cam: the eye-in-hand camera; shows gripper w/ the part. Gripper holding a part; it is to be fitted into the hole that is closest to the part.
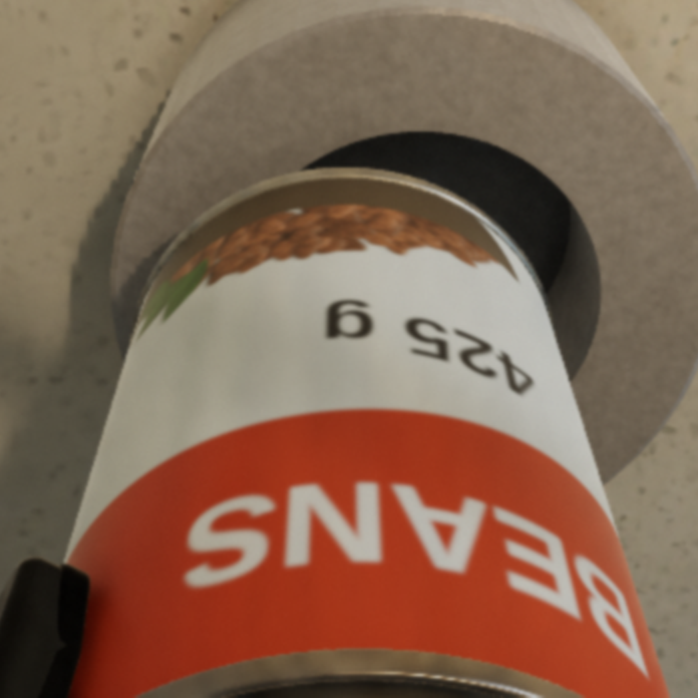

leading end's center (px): (344, 362)
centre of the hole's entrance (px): (417, 305)
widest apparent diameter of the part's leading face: 423 px
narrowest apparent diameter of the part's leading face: 364 px
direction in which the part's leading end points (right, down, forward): [-0.05, -0.41, 0.91]
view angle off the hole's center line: 28.0°
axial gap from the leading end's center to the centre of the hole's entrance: 33.4 mm
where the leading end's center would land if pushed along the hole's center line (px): (345, 278)

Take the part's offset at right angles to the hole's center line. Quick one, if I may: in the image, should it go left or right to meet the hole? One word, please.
right

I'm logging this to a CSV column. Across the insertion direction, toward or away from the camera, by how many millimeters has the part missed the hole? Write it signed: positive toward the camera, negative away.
7.2

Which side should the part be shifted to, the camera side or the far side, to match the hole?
The far side, 7.2 mm.

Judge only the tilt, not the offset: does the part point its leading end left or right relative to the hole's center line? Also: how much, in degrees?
0.4° left

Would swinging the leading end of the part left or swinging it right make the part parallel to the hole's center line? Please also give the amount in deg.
0.4° right

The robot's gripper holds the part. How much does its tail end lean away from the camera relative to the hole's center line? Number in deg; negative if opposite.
0.5
